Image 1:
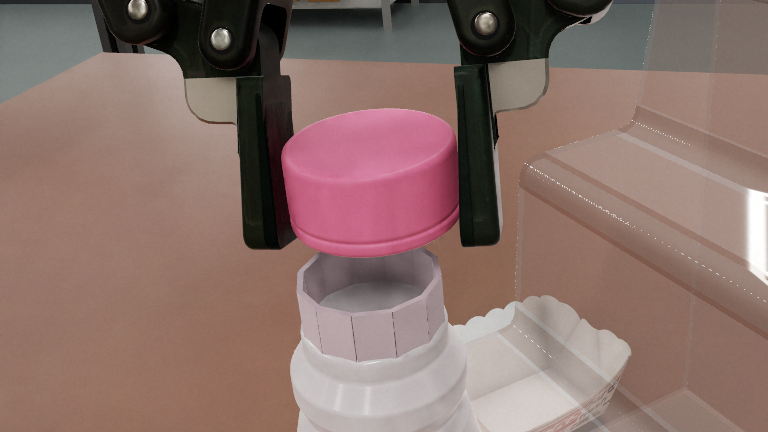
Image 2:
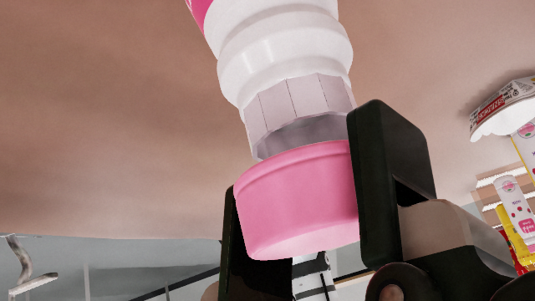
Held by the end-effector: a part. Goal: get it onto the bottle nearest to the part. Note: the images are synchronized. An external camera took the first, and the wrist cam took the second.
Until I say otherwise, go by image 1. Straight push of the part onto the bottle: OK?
No. Move the part 3.4 mm to the left and 7.0 mm nearer to the camera. Then guide it straight on.
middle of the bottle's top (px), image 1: (368, 273)
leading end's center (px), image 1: (377, 215)
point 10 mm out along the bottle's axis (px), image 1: (364, 236)
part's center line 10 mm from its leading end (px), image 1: (372, 176)
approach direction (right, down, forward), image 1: [0.09, 0.88, 0.47]
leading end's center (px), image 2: (304, 171)
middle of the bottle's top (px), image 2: (307, 141)
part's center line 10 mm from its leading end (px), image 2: (314, 206)
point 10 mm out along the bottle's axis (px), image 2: (316, 172)
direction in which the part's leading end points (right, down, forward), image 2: [-0.22, -0.90, 0.38]
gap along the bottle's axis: 11.2 mm
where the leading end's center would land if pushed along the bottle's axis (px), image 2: (294, 134)
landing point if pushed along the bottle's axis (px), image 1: (381, 256)

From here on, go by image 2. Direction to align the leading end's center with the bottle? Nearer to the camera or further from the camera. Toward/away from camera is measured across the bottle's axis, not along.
further

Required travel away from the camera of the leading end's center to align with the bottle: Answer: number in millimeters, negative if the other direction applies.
+7.2

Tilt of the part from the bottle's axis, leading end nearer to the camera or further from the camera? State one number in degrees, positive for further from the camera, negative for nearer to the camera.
-1
